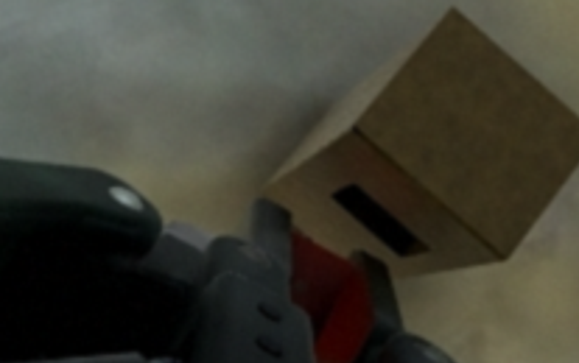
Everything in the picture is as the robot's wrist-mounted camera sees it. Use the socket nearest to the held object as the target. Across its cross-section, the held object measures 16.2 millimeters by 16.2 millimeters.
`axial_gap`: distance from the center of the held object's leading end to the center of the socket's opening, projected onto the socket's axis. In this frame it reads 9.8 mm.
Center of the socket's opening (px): (378, 221)
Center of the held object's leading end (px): (310, 249)
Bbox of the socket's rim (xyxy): [328, 181, 432, 258]
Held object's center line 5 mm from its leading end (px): (297, 274)
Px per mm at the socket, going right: 5.9
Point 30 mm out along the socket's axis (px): (267, 360)
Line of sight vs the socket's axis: 75°
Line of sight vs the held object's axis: 78°
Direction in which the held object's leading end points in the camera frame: [0.45, -0.84, 0.30]
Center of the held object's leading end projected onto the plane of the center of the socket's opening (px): (344, 207)
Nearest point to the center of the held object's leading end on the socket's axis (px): (343, 265)
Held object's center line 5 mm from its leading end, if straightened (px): (292, 271)
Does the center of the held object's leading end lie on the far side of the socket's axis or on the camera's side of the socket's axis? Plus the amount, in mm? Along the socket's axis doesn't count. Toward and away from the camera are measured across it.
6 mm to the far side
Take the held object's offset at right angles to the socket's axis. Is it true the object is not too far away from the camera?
No
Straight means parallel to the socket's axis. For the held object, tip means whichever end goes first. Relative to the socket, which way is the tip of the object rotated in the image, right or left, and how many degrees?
Left, 12 degrees
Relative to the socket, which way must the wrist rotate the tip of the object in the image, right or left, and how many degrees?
Right, 12 degrees
